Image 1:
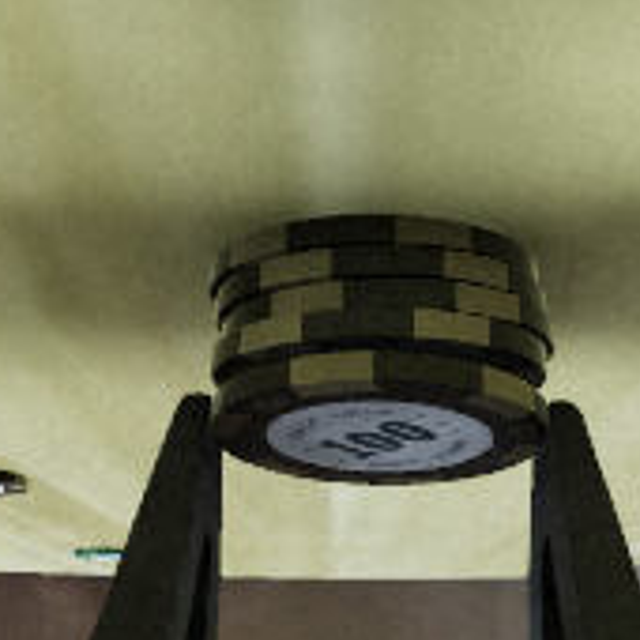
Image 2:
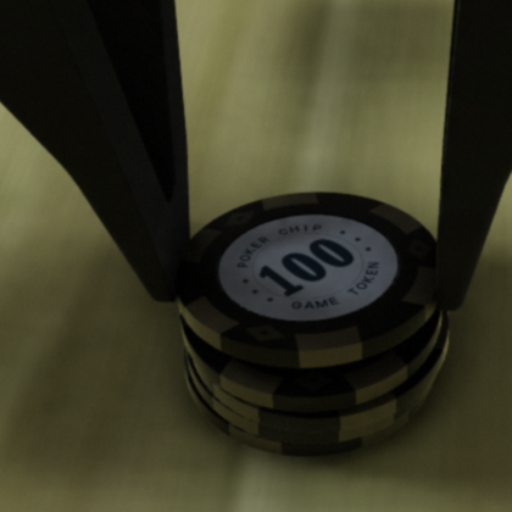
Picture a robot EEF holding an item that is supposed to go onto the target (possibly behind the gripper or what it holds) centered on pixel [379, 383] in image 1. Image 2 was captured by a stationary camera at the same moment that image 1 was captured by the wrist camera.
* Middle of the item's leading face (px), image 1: (379, 414)
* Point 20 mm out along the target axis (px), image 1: (379, 550)
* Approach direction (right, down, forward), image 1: [0.01, -0.98, 0.21]
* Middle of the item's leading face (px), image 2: (308, 282)
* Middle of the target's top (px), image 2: (309, 298)
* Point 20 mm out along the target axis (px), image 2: (303, 199)
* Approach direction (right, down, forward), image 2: [0.10, 0.72, 0.69]
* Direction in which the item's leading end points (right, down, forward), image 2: [0.10, 0.80, 0.60]
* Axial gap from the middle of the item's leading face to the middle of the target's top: 3.7 mm
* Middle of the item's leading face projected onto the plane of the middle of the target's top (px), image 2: (309, 299)
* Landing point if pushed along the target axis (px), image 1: (379, 384)
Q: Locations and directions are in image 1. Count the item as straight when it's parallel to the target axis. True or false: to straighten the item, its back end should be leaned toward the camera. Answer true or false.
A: false
